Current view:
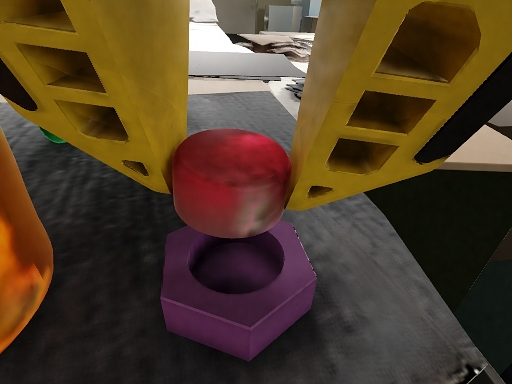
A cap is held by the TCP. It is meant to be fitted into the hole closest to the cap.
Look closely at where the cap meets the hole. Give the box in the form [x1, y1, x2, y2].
[110, 84, 410, 384]
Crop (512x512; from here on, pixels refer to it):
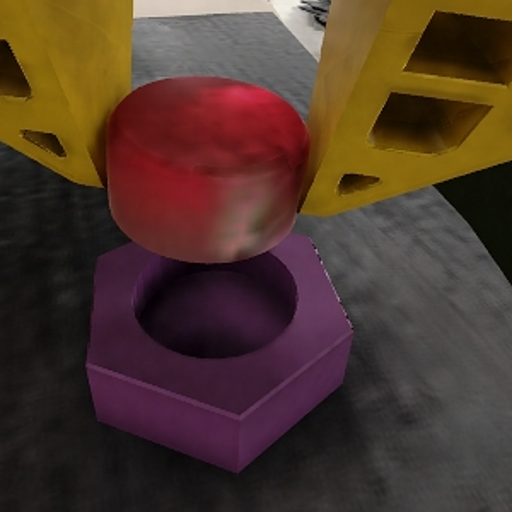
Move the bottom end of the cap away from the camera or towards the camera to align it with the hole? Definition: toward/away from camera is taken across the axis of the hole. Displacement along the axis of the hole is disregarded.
away
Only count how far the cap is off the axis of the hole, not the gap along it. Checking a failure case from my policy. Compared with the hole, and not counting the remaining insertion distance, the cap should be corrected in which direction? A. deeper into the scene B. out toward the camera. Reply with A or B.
A
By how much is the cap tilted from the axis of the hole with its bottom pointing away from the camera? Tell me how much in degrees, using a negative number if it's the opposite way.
3.5
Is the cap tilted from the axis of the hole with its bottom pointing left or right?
left
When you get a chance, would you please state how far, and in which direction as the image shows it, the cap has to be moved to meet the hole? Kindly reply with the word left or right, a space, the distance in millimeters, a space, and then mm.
right 2.0 mm
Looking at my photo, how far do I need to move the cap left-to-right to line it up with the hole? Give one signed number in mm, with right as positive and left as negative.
+2.0 mm
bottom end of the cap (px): (204, 201)
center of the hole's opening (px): (216, 290)
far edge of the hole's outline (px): (215, 237)
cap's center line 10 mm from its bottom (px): (209, 153)
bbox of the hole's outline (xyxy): [132, 238, 297, 358]
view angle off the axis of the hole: 45.0°
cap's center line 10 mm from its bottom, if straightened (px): (204, 151)
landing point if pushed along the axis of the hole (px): (206, 301)
